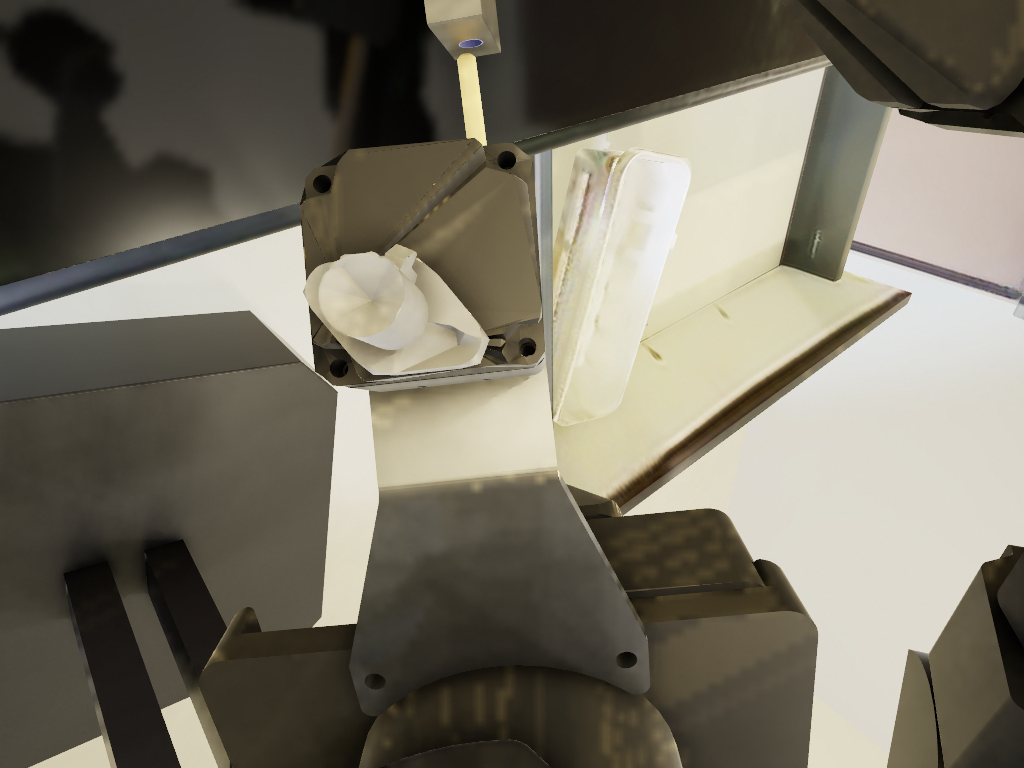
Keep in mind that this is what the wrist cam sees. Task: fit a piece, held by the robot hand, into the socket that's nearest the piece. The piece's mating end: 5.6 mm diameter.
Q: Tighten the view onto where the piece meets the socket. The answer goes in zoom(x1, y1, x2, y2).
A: zoom(380, 0, 530, 150)
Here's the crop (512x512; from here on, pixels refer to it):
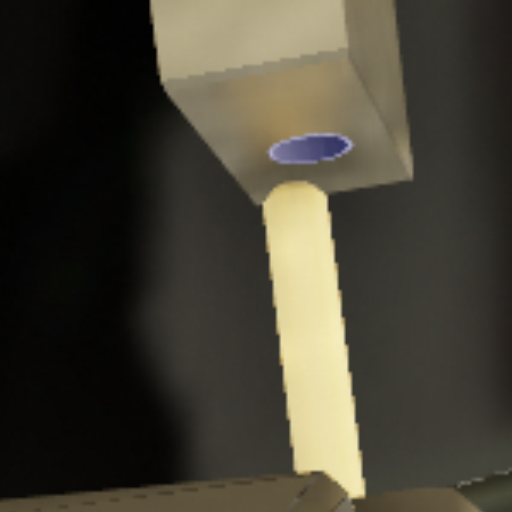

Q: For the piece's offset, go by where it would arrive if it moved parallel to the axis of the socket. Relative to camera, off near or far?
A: Far

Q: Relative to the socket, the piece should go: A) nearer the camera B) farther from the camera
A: A
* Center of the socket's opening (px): (310, 149)
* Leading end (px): (293, 188)
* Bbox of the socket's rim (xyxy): [273, 135, 347, 162]
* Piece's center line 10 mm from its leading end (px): (309, 313)
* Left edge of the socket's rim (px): (272, 153)
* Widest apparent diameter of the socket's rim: 75 px
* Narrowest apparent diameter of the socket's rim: 25 px
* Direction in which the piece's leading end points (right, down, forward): [-0.12, -0.97, -0.20]
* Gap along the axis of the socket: 1.9 mm
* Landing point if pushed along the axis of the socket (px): (290, 164)
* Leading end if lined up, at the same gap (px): (313, 173)
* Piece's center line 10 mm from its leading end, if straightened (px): (308, 314)
